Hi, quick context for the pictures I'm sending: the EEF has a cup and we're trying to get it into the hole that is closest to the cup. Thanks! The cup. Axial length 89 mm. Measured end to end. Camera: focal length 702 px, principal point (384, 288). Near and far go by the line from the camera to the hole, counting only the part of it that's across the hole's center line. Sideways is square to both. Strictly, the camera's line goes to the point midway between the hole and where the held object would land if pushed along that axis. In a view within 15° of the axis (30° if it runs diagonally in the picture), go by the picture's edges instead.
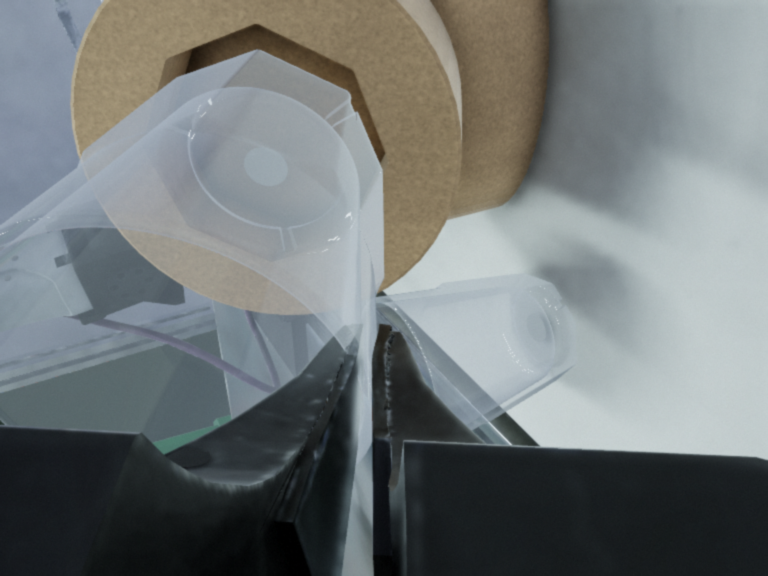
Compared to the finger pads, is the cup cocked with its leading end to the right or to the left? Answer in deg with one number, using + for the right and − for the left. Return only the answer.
+4
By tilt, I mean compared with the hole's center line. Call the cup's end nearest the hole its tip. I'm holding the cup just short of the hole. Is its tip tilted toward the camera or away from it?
Toward the camera.
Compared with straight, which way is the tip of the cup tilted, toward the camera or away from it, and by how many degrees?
Toward the camera, 8°
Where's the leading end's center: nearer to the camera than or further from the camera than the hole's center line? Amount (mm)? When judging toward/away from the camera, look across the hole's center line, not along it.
nearer, 3.3 mm
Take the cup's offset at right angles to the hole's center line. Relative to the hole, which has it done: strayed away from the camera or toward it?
toward
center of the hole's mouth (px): (264, 154)
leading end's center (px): (268, 160)
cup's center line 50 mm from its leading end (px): (219, 269)
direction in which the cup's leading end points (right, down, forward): [0.11, -0.65, 0.75]
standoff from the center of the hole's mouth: 8.5 mm
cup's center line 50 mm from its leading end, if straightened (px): (219, 243)
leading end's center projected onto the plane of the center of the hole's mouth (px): (275, 149)
